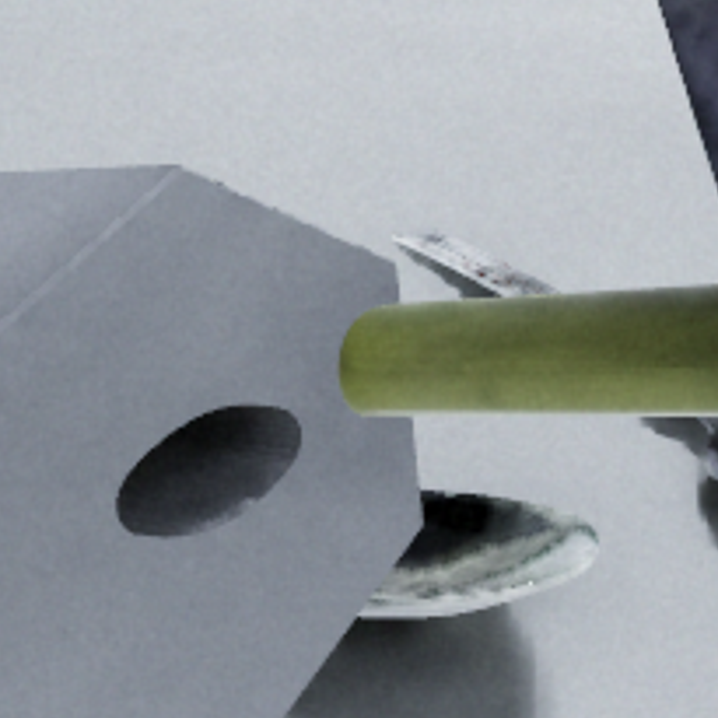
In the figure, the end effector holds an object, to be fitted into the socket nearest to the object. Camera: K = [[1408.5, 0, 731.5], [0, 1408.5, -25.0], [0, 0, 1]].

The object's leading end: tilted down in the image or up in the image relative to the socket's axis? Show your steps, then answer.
Leading end at (380, 358)
20 mm back along its center line: (632, 349)
If it were straight, that would be at (619, 376)
The difference has a component of 28.6 px up in the image
At about 18.16 px/mm, that's 28.6 / 18.16 = 1.6 mm
Its rear end leans asin(1.6 / 20) = 5° that way, so its leading end points down in the image
Answer: down
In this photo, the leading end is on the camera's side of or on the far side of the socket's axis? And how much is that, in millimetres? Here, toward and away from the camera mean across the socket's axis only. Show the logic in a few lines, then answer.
Leading end at (380, 358), socket at (214, 469)
Gap along the axis ≈ 20.1 mm
Pushed straight in, it lands at (192, 343)
Its miss has a component of 48.8 px towards the camera
Scale that way ≈ 11.7 px/mm
Offset = 48.8 / 11.7 = 4.2 mm
Answer: 4.2 mm to the camera's side
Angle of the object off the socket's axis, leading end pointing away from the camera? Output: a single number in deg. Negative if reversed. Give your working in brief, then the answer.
Leading end at (380, 358)
20 mm back along its center line: (632, 349)
If it were straight, that would be at (619, 376)
The difference has a component of 10.7 px away from the camera
At about 11.06 px/mm, that's 10.7 / 11.06 = 1.0 mm
Its rear end leans asin(1.0 / 20) = 3° that way, so its leading end points towards the camera
Answer: -3
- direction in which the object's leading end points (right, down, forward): [-0.85, 0.16, 0.50]
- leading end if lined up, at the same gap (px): (403, 498)
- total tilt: 5 degrees
